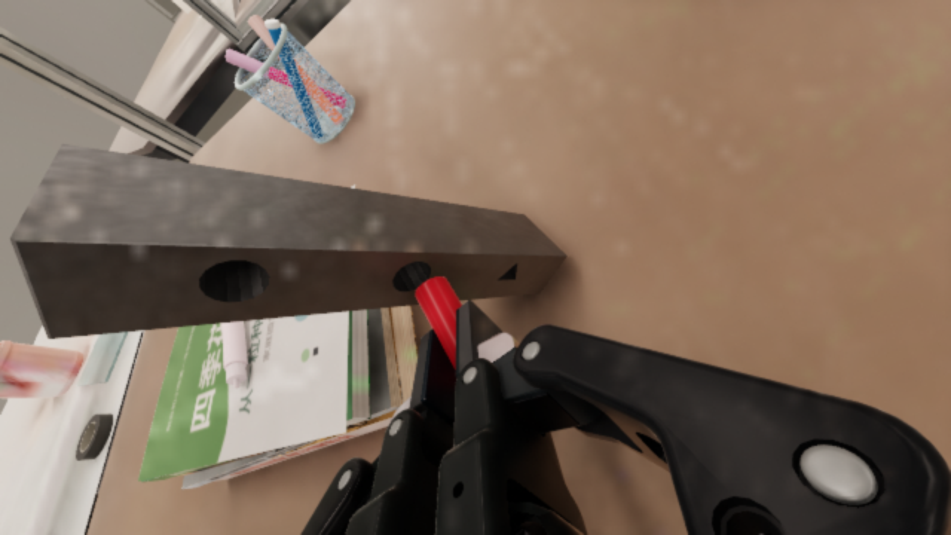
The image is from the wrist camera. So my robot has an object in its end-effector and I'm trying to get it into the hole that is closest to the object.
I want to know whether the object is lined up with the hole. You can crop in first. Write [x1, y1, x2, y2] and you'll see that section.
[350, 220, 500, 370]
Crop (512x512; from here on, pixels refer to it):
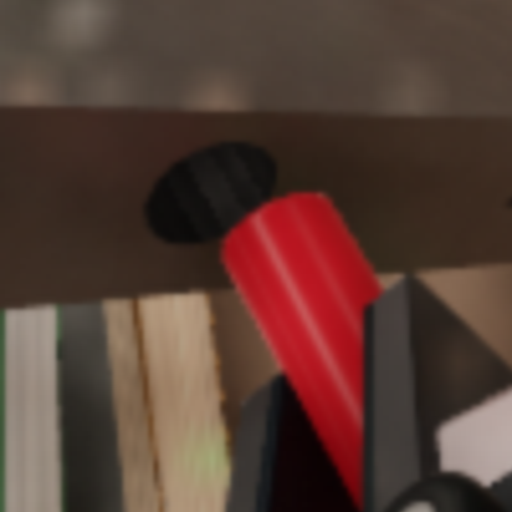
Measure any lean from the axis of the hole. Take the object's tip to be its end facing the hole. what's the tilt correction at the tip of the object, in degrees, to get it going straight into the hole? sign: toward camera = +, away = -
-11°
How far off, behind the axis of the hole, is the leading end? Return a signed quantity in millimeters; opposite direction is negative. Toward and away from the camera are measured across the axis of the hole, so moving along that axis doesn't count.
3.2
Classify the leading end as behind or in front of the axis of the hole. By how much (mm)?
behind, 3.2 mm
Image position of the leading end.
(273, 225)
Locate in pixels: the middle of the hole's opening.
(212, 194)
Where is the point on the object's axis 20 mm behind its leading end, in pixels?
(350, 359)
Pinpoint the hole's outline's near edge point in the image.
(187, 154)
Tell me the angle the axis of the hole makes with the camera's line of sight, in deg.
50°
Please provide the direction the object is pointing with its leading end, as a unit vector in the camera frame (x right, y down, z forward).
[-0.50, -0.77, 0.40]
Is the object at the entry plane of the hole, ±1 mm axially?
no
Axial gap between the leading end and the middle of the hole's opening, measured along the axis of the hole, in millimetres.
6.5 mm
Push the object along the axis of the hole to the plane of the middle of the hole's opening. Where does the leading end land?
(252, 190)
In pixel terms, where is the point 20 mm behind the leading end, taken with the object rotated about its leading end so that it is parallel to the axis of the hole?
(347, 345)
